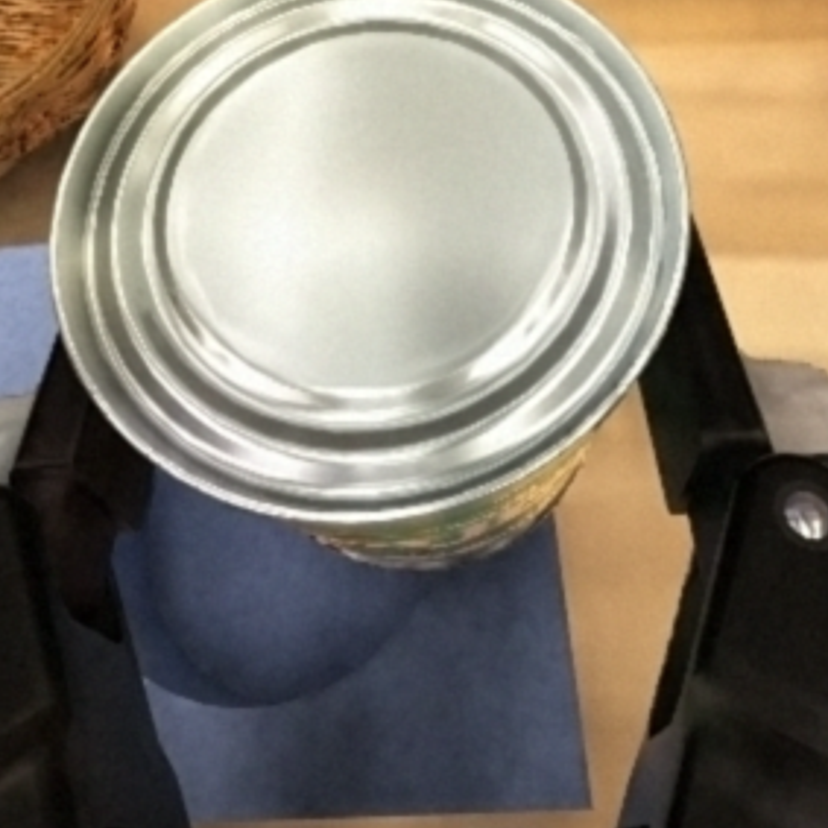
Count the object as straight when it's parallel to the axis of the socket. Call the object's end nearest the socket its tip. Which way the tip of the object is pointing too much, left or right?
It points too much to the left.

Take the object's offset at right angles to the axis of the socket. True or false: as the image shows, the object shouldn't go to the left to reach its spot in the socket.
False

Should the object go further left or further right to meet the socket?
left

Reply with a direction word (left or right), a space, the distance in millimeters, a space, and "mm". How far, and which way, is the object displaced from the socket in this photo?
right 29.3 mm

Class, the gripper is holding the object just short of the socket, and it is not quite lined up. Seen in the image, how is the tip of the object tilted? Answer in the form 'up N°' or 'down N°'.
up 3°

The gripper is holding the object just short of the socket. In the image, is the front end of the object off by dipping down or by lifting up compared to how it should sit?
up

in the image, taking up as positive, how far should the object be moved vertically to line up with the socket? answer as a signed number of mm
-15.7 mm
